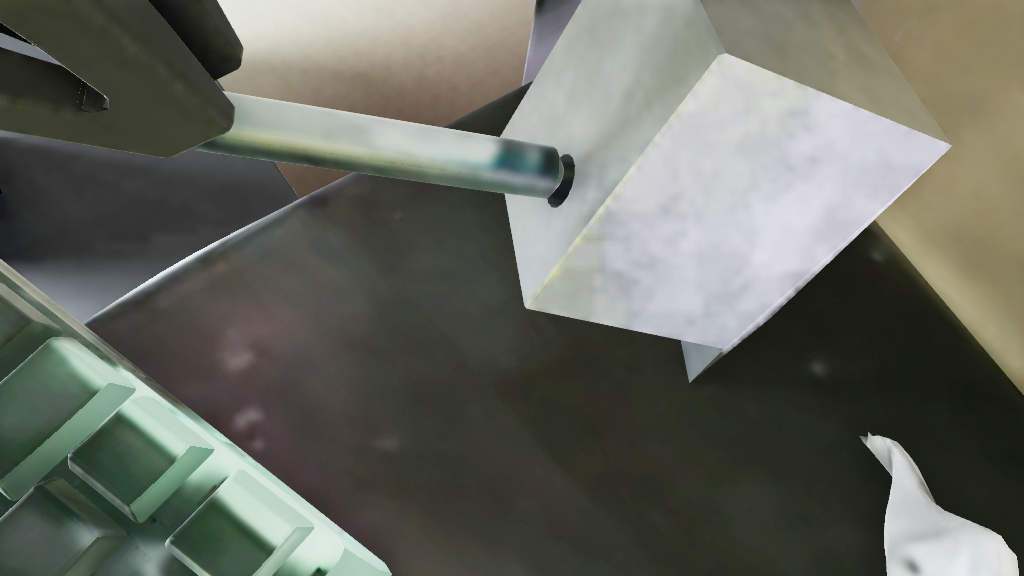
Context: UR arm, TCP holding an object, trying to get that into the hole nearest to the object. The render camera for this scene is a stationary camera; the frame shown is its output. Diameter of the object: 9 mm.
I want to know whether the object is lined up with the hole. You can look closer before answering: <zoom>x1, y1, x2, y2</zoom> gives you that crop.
<zoom>370, 20, 620, 270</zoom>
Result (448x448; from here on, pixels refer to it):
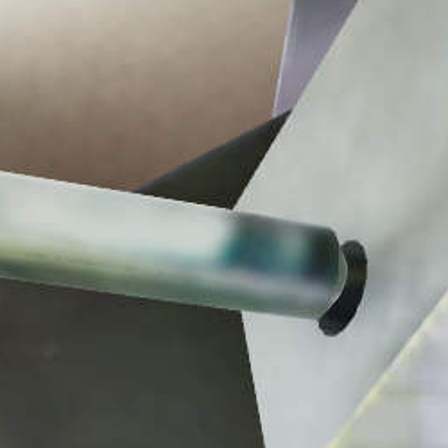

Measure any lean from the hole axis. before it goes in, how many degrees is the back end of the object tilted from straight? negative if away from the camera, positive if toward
-3°

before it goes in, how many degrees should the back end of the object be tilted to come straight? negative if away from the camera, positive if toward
+3°

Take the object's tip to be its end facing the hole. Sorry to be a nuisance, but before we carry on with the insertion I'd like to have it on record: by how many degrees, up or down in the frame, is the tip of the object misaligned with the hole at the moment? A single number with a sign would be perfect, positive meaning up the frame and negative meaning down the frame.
+7°

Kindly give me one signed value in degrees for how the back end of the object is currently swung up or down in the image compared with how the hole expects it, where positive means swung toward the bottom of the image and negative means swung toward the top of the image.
+7°

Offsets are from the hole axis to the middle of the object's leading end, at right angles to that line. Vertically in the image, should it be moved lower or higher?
Lower

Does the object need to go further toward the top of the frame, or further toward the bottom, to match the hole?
Further toward the bottom

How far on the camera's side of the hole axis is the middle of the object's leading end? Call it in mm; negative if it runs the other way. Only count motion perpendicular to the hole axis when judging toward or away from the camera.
3

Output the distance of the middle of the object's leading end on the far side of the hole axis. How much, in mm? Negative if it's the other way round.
-3

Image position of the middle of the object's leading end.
[338, 276]

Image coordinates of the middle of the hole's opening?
[341, 288]

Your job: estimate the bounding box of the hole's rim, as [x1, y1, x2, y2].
[316, 240, 367, 336]

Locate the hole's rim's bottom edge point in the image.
[326, 336]

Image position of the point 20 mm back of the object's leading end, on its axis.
[139, 246]

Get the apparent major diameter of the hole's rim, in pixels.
99

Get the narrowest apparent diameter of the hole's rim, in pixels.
44

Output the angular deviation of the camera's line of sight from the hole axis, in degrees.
63

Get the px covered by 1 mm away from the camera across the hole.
4.5

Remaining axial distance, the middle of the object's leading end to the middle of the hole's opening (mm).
2 mm

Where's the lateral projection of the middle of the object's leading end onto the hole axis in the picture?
[324, 283]

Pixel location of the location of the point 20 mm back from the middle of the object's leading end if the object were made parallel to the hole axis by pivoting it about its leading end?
[147, 221]

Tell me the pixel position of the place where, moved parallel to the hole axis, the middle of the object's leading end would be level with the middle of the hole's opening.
[355, 281]

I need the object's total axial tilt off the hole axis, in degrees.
7
